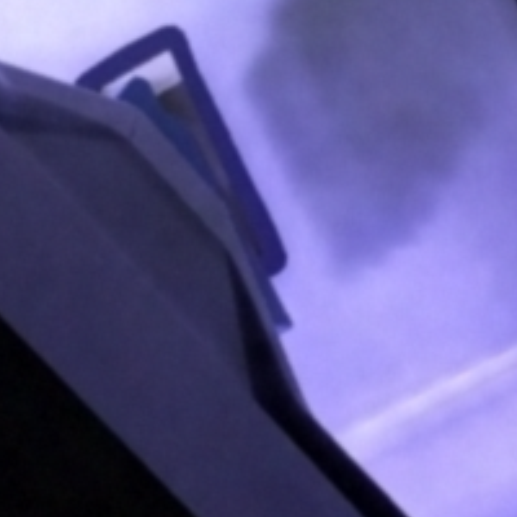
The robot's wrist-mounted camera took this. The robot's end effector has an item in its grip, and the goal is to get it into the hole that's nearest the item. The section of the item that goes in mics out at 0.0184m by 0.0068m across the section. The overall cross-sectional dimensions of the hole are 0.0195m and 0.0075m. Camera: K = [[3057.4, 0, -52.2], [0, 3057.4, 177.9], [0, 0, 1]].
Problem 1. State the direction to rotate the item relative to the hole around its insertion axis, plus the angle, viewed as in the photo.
clockwise, 2.8°

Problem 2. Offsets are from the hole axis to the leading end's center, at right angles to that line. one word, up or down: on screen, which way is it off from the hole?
down

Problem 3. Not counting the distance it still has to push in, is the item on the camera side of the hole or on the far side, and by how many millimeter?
On the camera side, 9 mm.
